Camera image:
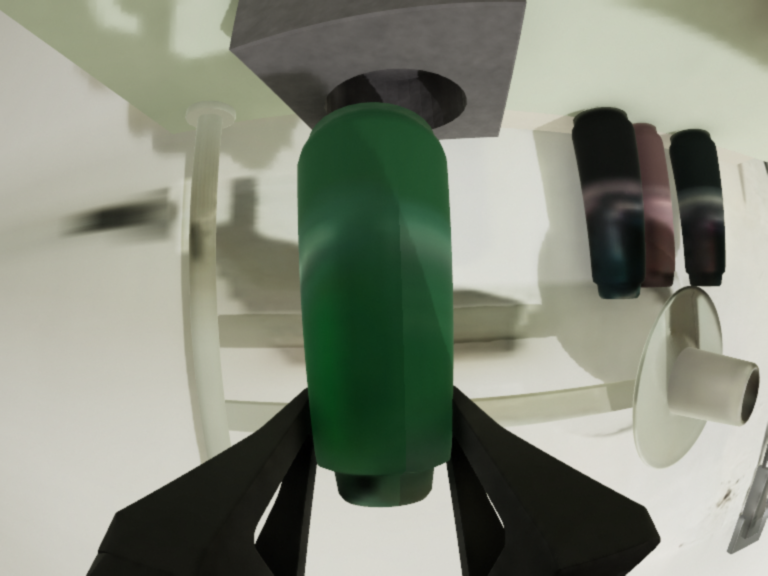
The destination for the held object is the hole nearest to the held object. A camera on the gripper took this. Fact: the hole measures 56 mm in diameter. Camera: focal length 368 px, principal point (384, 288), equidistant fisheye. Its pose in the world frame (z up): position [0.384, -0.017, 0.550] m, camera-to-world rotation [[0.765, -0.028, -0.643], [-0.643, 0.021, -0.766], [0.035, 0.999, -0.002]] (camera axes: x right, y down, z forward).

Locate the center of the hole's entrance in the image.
(395, 107)

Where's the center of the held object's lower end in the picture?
(371, 148)

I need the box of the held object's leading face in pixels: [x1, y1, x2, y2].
[307, 102, 435, 183]

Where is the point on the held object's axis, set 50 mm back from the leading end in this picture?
(375, 269)

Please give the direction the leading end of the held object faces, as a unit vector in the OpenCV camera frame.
[-0.04, -0.95, 0.32]

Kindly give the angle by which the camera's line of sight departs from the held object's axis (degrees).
50°

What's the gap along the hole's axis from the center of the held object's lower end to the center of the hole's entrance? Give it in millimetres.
17.9 mm

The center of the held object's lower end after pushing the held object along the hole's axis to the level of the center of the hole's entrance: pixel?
(370, 107)

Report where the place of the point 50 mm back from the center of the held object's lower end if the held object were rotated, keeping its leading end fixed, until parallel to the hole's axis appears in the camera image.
(375, 278)

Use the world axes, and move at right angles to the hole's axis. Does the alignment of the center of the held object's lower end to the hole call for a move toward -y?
yes

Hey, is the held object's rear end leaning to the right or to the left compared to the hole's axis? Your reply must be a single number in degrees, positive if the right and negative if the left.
1

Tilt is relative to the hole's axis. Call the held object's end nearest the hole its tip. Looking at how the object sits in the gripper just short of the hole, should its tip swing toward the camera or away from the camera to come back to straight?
Its tip should swing 18° toward the camera.

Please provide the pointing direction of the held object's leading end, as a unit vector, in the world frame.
[-0.21, -0.23, -0.95]

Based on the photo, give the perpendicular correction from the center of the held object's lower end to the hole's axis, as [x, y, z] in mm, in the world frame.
[7.7, -6.5, 0.0]

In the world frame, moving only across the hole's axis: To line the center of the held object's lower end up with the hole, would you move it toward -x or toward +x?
+x

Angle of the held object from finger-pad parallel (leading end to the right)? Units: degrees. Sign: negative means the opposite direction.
-1

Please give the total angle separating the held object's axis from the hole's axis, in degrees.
18°
